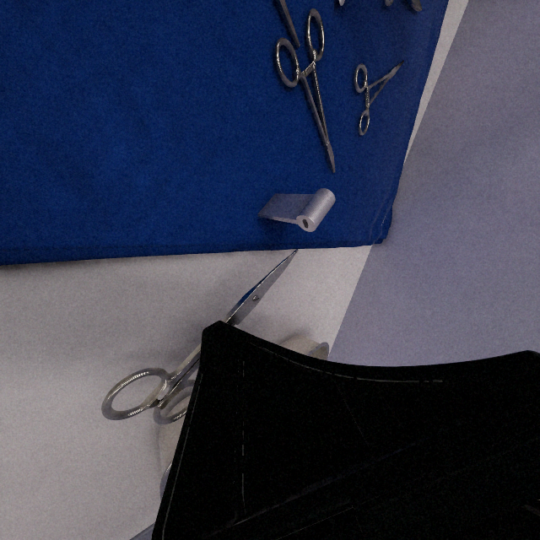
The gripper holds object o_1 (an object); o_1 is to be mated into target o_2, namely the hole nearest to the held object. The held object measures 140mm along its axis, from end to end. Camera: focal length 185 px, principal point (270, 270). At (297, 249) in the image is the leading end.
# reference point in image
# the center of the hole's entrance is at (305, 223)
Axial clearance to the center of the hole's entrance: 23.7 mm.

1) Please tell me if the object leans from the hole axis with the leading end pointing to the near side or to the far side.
Near side
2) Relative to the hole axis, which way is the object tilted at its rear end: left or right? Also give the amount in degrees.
Left, 6.4°
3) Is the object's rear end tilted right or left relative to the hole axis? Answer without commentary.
Left
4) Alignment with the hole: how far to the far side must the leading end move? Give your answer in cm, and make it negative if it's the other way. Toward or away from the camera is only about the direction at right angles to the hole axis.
0.39
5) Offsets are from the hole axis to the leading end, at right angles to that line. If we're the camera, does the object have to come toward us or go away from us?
away from us
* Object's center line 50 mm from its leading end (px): (250, 300)
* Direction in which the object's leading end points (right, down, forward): [0.67, -0.71, 0.24]
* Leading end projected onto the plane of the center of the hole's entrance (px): (314, 226)
